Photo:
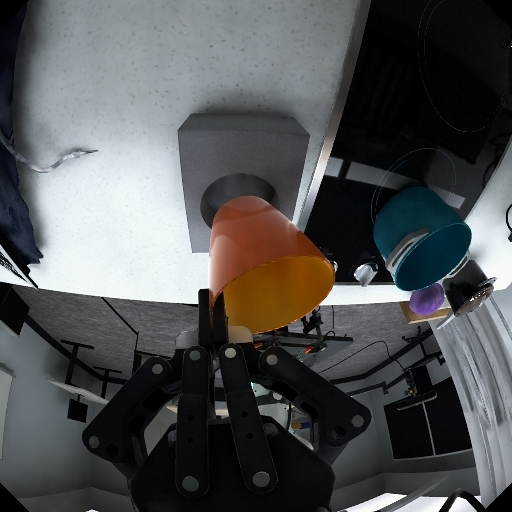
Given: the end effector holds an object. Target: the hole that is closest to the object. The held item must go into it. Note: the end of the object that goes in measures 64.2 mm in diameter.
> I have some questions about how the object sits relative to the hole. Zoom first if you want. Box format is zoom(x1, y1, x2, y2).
zoom(140, 150, 330, 340)
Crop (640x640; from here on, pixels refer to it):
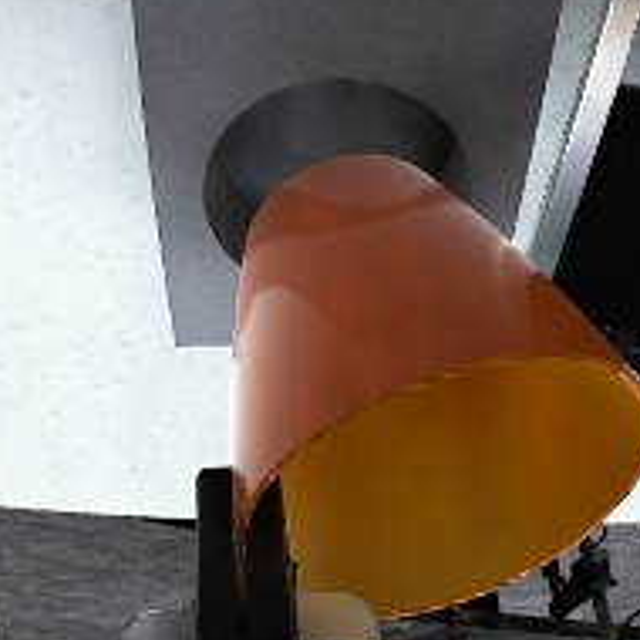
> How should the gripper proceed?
Swing the object's tail end 13° to the left, pivoting on its leading end. Move the object 2 mm to the left and 7 mm nearer to the camera. Then push it straight in.
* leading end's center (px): (347, 240)
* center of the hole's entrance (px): (337, 199)
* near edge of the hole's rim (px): (332, 78)
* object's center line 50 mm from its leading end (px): (410, 393)
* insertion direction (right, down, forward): [-0.07, -0.73, 0.68]
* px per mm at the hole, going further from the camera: 3.4
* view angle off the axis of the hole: 35°
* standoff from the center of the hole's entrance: 7 mm
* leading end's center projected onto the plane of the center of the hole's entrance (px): (346, 222)
